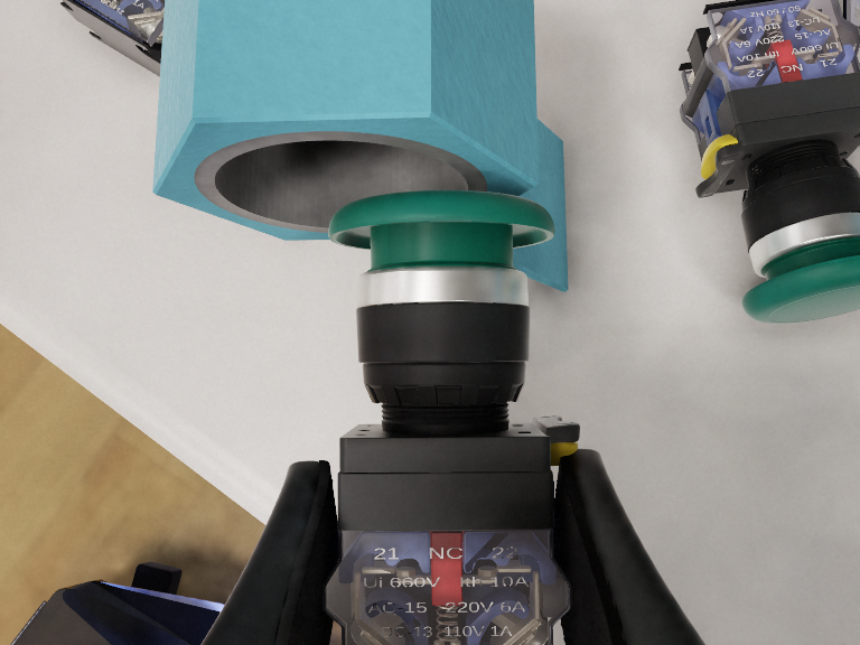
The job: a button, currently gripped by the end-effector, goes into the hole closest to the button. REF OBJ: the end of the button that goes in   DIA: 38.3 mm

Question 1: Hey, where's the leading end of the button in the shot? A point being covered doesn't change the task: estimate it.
(440, 204)

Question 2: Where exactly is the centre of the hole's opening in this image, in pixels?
(343, 190)

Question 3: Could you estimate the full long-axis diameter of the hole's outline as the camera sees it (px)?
253 px

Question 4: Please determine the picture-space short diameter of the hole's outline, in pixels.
87 px

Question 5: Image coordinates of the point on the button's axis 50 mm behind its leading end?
(444, 500)

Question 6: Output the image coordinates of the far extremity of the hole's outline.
(348, 228)

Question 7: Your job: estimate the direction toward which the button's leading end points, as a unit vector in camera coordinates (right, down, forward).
[-0.01, -1.00, 0.04]

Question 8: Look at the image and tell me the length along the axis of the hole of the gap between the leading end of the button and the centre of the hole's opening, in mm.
3.5 mm

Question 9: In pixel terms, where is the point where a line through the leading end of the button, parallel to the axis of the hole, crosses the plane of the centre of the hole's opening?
(440, 184)

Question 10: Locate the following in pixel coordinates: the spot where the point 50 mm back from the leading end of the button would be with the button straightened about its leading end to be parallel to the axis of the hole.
(442, 504)

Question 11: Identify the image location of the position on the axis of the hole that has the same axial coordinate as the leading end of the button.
(342, 210)

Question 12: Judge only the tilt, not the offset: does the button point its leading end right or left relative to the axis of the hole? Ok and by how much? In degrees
left, 1 degree

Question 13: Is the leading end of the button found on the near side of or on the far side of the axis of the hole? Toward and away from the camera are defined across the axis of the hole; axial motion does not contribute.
near side

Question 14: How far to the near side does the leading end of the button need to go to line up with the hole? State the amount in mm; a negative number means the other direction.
-3.8

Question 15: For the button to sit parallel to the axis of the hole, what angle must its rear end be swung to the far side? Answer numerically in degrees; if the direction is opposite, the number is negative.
-9

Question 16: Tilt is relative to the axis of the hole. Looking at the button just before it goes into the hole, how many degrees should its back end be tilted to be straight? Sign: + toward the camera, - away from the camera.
+9°

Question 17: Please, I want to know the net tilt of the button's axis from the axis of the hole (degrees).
9 degrees
